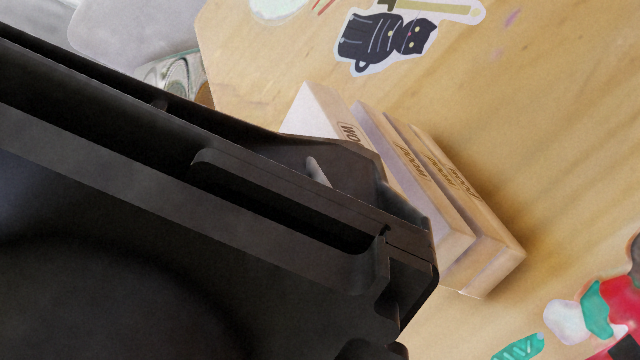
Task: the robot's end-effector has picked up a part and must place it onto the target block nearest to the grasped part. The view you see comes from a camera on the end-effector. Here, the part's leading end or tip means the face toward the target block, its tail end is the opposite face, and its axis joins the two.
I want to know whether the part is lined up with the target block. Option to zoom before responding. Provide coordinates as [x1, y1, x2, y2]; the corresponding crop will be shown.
[220, 0, 580, 360]
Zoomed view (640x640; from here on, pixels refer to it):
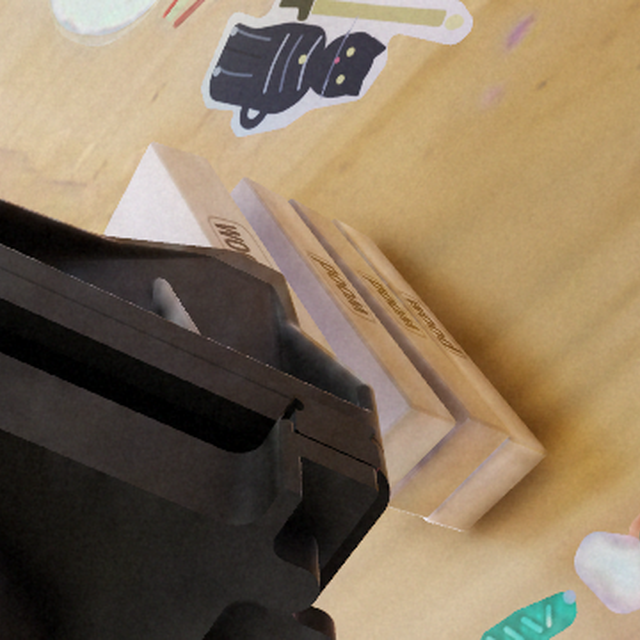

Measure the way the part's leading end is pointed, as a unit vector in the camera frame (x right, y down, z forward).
[0.84, 0.17, 0.52]

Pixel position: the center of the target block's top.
[278, 319]

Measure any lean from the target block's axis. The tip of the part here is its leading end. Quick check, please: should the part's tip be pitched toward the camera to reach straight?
No

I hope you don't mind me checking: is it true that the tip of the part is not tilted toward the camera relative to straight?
No

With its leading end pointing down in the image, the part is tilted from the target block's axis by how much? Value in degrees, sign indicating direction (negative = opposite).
-9

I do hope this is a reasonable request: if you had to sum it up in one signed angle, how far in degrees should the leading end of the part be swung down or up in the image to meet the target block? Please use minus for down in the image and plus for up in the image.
-9°

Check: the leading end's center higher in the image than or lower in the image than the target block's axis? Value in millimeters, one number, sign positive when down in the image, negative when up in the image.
0.5

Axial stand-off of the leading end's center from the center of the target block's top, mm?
10.2 mm

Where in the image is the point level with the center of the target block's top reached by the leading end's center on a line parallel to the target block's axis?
[277, 322]

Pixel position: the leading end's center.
[243, 307]
